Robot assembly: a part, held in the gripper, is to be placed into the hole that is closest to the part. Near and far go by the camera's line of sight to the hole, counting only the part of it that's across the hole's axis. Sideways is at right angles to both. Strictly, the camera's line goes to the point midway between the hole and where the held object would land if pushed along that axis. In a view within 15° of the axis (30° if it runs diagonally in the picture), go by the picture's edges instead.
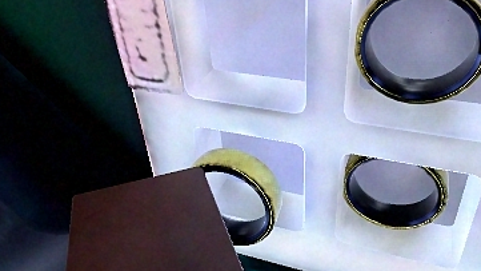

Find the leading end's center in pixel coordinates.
(235, 188)

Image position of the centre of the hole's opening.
(249, 181)

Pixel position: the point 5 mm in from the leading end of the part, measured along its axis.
(228, 202)

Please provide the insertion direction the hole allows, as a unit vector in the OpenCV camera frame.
[0.35, -0.55, 0.76]

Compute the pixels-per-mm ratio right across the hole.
4.1

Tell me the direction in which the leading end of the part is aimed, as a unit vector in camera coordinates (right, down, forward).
[0.30, -0.49, 0.82]

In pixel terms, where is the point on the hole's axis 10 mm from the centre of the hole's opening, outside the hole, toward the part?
(233, 209)

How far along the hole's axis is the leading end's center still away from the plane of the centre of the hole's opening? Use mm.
4.3 mm

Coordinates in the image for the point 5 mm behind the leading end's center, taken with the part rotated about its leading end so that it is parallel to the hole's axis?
(227, 203)

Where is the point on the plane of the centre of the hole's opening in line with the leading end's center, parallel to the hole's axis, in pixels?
(242, 177)

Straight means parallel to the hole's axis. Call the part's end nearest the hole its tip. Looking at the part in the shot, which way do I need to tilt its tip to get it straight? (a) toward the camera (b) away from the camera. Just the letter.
a
